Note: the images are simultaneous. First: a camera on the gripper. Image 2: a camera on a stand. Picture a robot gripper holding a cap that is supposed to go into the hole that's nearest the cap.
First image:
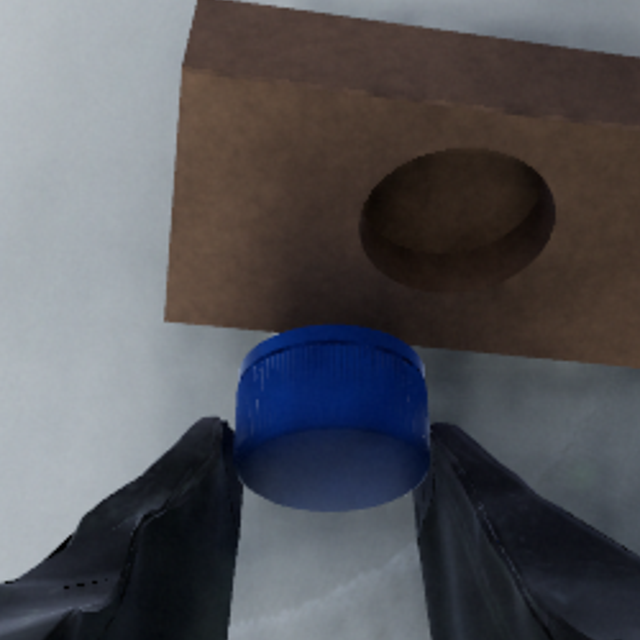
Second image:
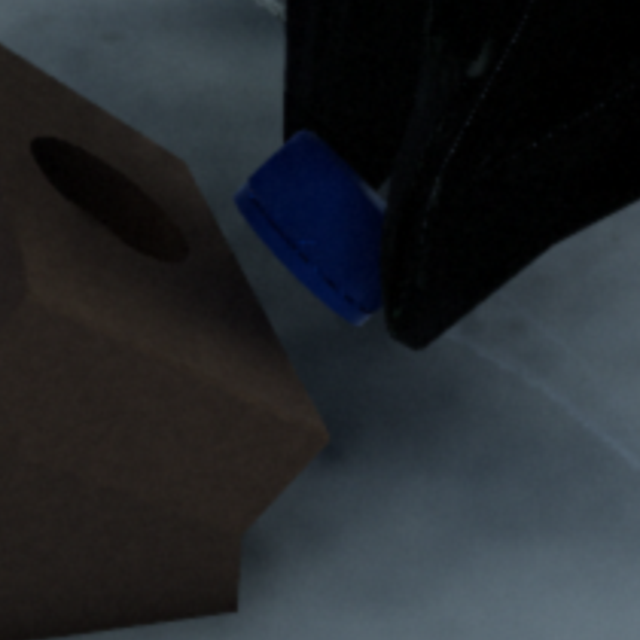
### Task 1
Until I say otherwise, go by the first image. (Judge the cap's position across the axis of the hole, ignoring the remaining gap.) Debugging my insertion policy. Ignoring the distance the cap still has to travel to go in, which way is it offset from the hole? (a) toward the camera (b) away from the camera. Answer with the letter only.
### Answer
b
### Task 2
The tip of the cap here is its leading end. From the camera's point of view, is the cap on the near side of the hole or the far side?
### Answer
The far side.
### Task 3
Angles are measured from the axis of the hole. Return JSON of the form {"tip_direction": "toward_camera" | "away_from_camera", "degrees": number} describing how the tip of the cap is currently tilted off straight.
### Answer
{"tip_direction": "toward_camera", "degrees": 6.7}
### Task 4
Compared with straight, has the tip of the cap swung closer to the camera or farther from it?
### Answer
closer
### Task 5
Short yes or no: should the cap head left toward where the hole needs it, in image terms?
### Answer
No
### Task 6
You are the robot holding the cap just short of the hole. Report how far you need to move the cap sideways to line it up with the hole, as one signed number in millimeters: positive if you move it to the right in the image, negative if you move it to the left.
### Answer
+21.6 mm
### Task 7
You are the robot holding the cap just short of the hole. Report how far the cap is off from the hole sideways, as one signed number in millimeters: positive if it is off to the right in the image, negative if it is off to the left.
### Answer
-21.6 mm
